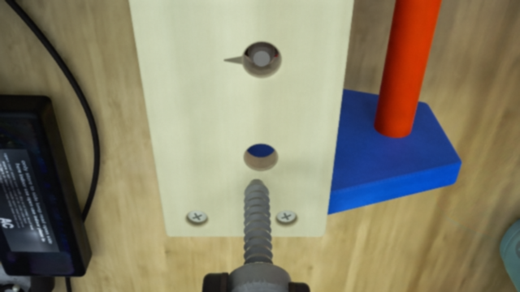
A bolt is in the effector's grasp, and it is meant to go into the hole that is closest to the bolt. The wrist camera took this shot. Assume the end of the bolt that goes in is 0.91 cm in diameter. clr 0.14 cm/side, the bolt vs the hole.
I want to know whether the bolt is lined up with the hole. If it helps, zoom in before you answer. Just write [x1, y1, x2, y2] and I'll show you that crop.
[190, 130, 330, 270]
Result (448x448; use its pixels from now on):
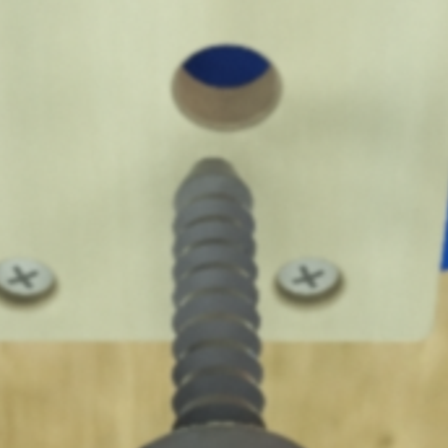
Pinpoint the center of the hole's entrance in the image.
(226, 89)
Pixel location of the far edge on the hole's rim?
(226, 129)
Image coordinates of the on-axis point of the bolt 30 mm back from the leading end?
(217, 385)
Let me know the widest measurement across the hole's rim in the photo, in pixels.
103 px
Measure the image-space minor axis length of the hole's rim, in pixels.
81 px
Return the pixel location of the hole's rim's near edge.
(226, 47)
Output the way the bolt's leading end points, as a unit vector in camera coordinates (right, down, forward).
[-0.02, -0.64, 0.77]
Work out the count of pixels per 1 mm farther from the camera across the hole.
6.7
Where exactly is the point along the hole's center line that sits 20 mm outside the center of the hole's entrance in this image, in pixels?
(228, 201)
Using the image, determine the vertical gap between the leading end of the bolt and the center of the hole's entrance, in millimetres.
10.2 mm
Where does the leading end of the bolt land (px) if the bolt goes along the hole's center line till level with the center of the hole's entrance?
(212, 119)
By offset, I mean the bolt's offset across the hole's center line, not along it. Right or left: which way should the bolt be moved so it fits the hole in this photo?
right
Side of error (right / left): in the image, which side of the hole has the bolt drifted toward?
Left
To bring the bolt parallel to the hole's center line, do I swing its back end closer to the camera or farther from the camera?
Closer
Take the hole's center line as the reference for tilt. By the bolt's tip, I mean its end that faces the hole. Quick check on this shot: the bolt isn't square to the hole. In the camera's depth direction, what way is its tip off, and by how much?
Toward the camera, 4°
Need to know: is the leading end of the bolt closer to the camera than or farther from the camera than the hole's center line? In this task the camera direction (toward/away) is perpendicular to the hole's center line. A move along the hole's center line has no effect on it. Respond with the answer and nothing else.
Farther
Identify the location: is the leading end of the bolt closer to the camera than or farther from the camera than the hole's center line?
Farther
